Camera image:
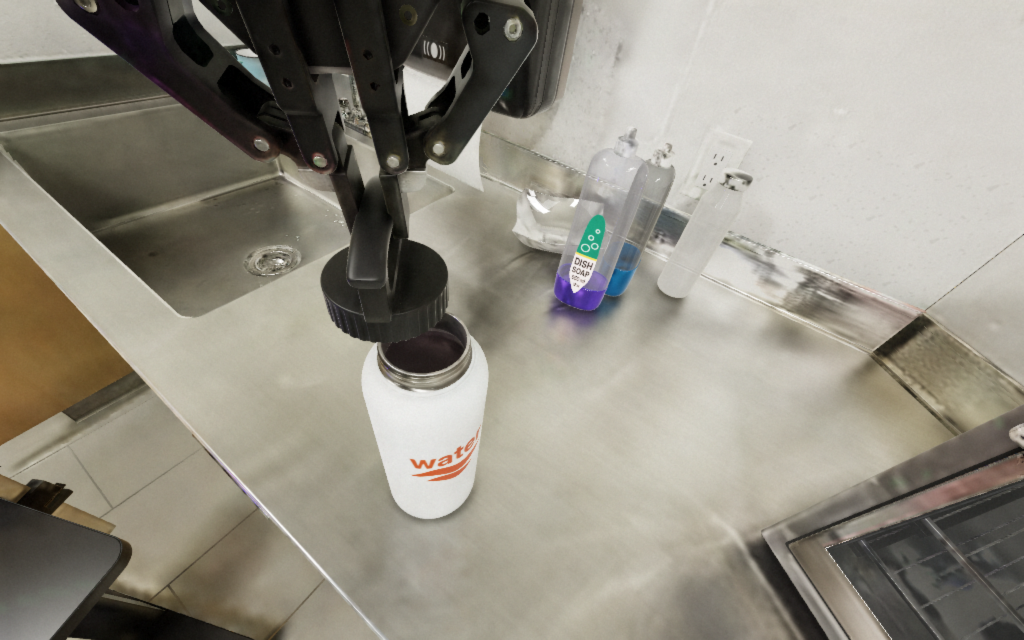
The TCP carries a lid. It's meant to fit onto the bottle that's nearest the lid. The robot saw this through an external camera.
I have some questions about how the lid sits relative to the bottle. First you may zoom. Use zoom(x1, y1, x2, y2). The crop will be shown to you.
zoom(270, 90, 590, 410)
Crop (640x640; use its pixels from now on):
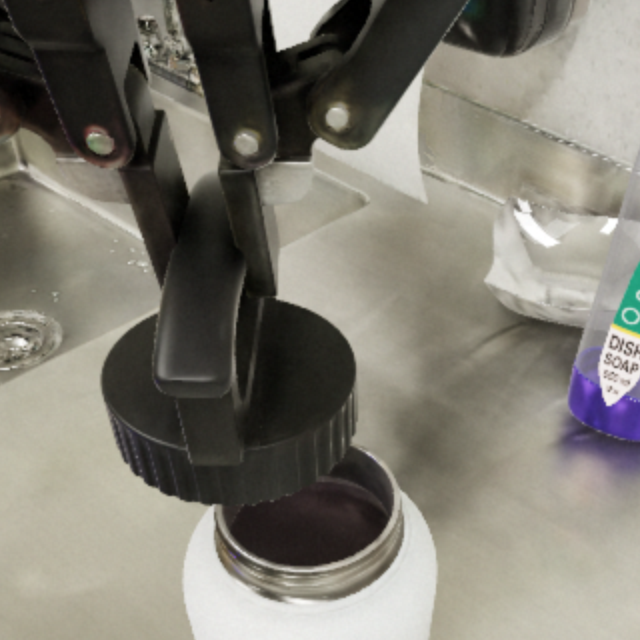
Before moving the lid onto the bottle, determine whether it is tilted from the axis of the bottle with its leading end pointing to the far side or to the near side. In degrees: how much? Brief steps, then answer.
If it were straight, the lid would be seen about 47° from end-on
It's seen about 47° from end-on
Its tail end leans 47 - 47 = 0°
Answer: 0 deg
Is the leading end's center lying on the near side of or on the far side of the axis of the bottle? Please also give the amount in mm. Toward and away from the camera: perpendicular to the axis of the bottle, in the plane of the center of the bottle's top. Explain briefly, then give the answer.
Leading end at (241,419), bottle at (310,496)
Gap along the axis ≈ 31.3 mm
Pushed straight on, it lands at (251,488)
Its miss has a component of 14.7 px to the far side
Scale that way ≈ 2.28 px/mm
Offset = 14.7 / 2.28 = 6.4 mm
Answer: Far side, 6.4 mm
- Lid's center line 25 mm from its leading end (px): (231,353)
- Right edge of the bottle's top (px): (399,487)
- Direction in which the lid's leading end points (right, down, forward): [-0.12, 0.68, 0.72]
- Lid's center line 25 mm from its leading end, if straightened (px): (231,352)
